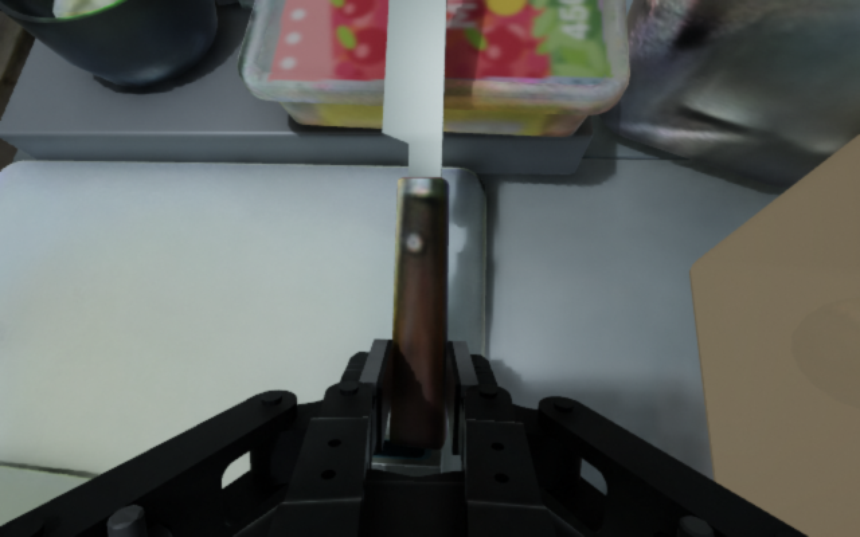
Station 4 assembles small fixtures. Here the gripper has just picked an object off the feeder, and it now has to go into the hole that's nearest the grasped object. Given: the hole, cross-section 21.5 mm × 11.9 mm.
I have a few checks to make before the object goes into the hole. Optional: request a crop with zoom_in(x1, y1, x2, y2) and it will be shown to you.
zoom_in(270, 230, 540, 500)
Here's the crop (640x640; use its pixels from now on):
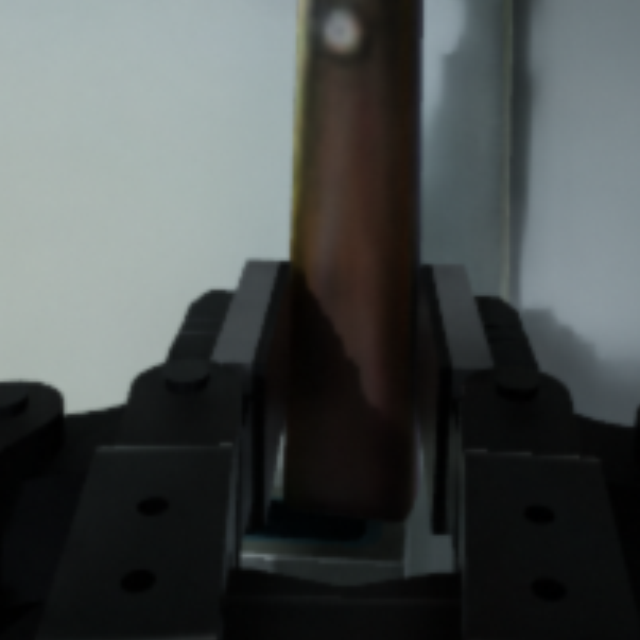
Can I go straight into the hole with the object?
No. Twist the object 8.1° anticlockwise, as seen from its tail end. Move the object 8 mm to the left. Then push it straight in.
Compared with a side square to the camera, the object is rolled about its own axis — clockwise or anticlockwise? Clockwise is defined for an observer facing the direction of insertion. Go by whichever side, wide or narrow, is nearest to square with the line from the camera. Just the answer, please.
Clockwise
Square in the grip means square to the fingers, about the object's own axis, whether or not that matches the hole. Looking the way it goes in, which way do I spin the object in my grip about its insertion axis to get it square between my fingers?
Counterclockwise
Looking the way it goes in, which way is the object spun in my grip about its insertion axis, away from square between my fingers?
Clockwise
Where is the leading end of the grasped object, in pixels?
(350, 506)
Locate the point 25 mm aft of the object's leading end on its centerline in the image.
(354, 351)
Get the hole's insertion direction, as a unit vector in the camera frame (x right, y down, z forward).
[-0.02, 1.00, 0.07]
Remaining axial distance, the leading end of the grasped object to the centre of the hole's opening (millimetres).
2 mm
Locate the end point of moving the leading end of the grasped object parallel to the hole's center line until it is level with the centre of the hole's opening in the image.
(350, 519)
